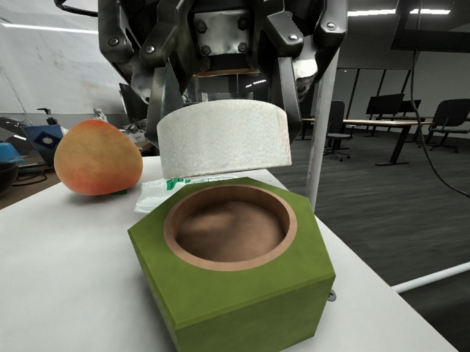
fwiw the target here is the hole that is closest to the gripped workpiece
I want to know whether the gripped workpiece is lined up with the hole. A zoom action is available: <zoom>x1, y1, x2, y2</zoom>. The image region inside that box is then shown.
<zoom>120, 80, 380, 340</zoom>
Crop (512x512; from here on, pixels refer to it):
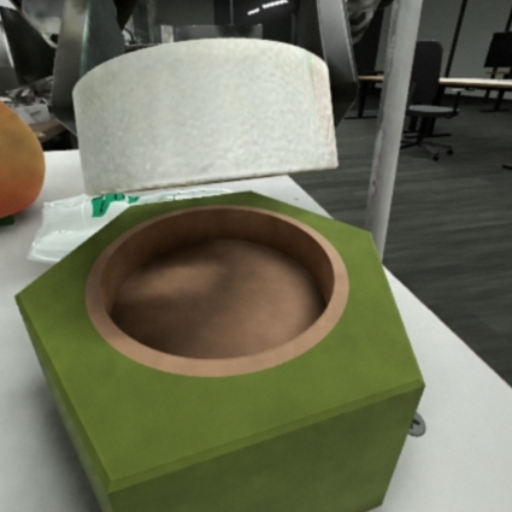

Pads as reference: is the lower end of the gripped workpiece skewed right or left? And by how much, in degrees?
Right, 4°

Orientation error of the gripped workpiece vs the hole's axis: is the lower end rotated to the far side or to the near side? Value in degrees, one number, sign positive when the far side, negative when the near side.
-22

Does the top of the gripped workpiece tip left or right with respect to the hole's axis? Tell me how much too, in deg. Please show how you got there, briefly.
Lower end at (213, 182)
20 mm back along its center line: (204, 96)
If it were straight, that would be at (210, 92)
The difference has a component of 7.0 px left
At about 4.57 px/mm, that's 7.0 / 4.57 = 1.5 mm
Its top leans asin(1.5 / 20) = 4° that way, so its lower end points right
Answer: Left, 4°
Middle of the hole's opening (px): (218, 257)
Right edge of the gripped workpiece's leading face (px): (328, 169)
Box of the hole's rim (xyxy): [100, 208, 334, 359]
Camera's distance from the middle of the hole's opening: 7.8 cm
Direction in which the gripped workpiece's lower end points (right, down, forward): [0.11, 0.99, 0.02]
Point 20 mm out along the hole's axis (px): (215, 186)
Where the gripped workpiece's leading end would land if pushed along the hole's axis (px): (216, 257)
